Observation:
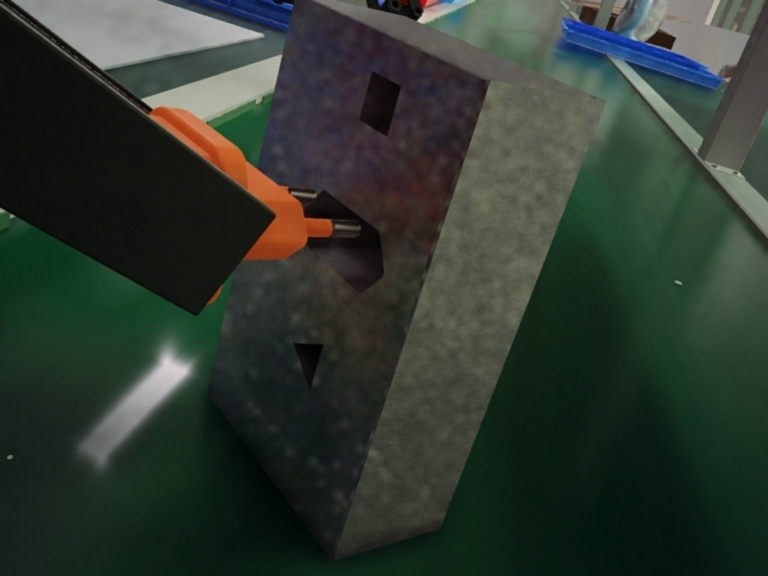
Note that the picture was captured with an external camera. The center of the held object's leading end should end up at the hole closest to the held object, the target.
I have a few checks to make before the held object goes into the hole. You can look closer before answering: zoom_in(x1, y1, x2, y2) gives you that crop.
zoom_in(190, 30, 480, 320)
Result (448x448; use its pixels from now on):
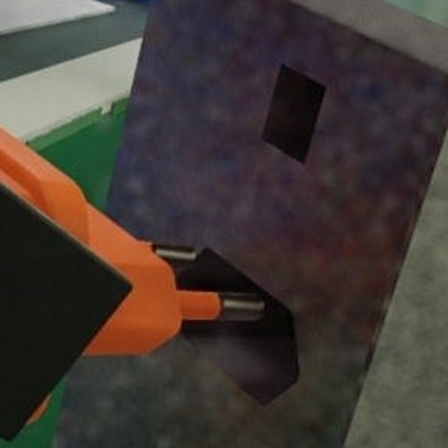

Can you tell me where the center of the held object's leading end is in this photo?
(224, 281)

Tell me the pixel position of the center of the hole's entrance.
(234, 324)

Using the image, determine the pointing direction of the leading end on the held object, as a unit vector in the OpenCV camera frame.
[0.72, -0.03, 0.69]

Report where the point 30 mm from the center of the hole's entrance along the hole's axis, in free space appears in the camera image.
(55, 324)

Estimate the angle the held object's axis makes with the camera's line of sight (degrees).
50

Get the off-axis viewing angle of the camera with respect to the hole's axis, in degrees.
54

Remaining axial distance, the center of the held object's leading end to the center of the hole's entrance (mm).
1 mm

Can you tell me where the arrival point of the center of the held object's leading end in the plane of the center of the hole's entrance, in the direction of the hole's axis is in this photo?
(231, 281)

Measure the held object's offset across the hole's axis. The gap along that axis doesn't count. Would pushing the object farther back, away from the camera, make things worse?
Yes

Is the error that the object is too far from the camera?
Yes

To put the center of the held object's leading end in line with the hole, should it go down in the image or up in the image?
Down

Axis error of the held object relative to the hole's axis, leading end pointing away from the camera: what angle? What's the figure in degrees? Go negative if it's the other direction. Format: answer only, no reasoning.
+5

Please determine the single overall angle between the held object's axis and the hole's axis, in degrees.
5
